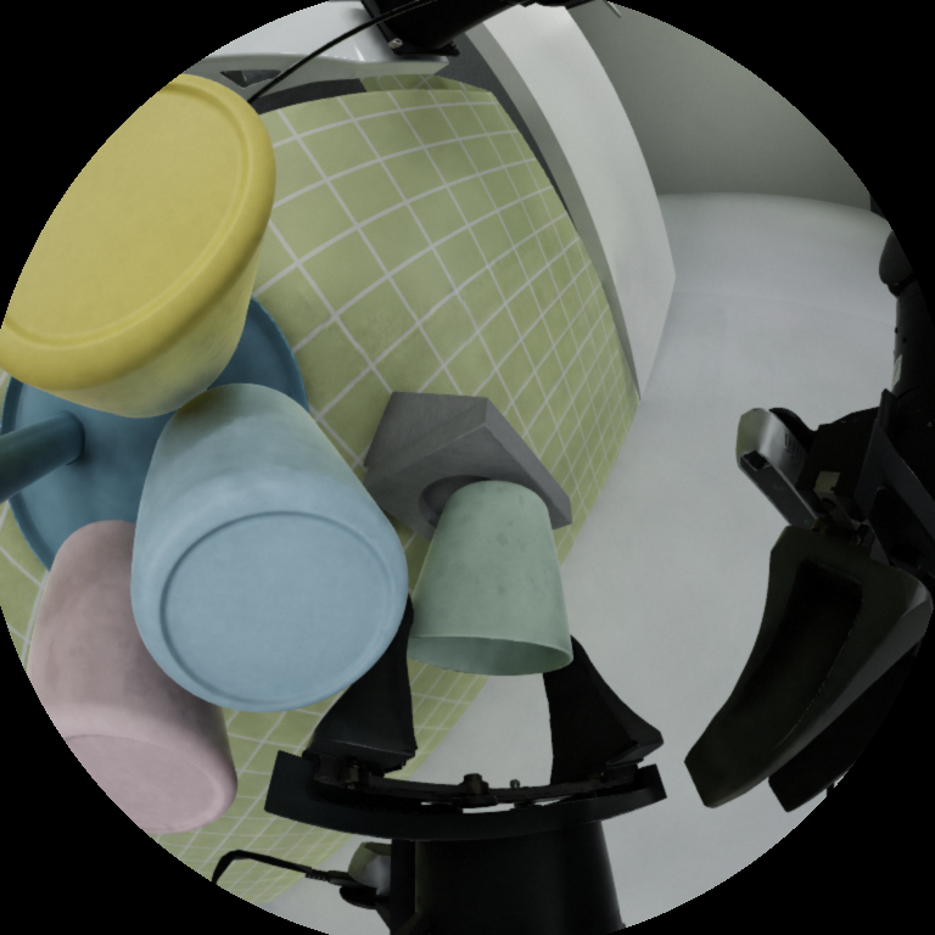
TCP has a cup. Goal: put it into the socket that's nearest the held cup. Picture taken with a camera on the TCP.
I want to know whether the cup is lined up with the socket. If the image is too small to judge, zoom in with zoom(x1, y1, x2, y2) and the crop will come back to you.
zoom(360, 400, 660, 700)
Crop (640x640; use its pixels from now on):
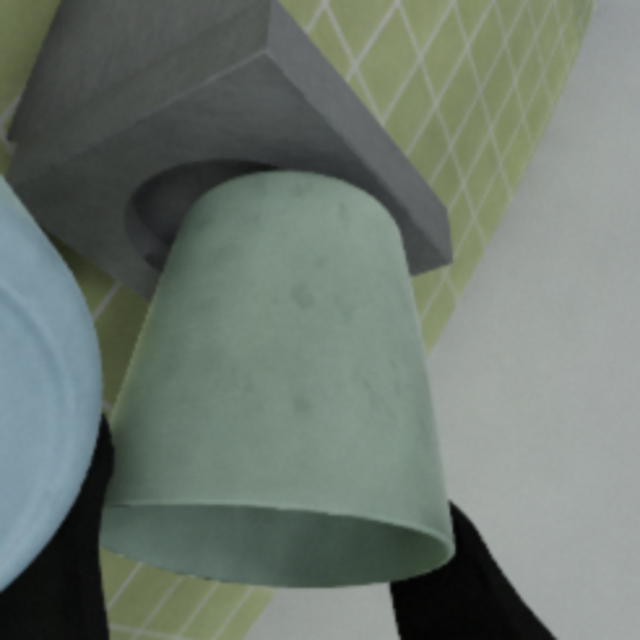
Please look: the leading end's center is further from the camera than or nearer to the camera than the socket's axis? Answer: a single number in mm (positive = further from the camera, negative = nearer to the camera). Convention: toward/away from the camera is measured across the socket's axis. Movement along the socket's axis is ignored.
-6.7
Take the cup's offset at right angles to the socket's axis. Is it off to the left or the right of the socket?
right
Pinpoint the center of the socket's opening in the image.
[235, 236]
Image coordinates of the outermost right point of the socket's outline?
[349, 245]
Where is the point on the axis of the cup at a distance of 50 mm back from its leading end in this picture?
[277, 414]
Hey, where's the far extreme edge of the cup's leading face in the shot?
[282, 293]
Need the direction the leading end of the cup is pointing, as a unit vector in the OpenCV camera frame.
[0.11, -0.71, 0.70]
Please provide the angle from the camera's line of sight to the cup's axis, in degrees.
52°
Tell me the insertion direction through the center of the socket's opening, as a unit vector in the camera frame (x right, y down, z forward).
[0.10, -0.72, 0.69]
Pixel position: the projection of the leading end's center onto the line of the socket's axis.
[234, 247]
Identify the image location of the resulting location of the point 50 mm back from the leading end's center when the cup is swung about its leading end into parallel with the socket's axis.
[278, 416]
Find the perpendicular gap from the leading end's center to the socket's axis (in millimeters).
15.9 mm
